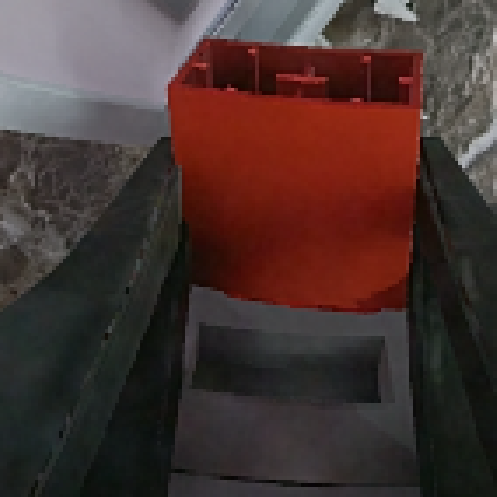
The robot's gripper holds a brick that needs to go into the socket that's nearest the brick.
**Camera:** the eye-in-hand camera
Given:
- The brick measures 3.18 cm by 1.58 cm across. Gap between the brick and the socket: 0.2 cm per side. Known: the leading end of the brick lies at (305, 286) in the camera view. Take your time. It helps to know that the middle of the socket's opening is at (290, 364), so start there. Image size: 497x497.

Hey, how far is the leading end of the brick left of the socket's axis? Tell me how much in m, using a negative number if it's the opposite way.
-0.0007
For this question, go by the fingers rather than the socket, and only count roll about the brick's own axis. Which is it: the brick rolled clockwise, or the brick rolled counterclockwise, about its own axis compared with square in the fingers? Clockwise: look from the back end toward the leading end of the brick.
Clockwise
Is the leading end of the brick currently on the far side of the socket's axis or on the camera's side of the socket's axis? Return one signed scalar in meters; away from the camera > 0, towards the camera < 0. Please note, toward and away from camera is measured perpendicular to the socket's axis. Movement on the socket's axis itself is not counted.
-0.0057
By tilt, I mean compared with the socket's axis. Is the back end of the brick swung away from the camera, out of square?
No
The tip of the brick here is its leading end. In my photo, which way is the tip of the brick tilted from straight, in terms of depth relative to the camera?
Away from the camera
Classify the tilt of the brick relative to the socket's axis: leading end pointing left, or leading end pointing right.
Right
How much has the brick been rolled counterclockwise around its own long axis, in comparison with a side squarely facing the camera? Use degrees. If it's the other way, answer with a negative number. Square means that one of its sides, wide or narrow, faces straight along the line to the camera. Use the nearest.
-11
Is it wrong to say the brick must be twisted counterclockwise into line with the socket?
No
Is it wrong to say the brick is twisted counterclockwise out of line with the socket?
Yes
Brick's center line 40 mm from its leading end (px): (301, 90)
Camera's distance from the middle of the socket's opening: 13.9 cm
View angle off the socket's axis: 46°
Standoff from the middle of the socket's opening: 0.0248 m
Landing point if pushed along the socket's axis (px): (292, 384)
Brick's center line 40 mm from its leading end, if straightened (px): (332, 69)
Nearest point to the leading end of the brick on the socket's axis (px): (303, 267)
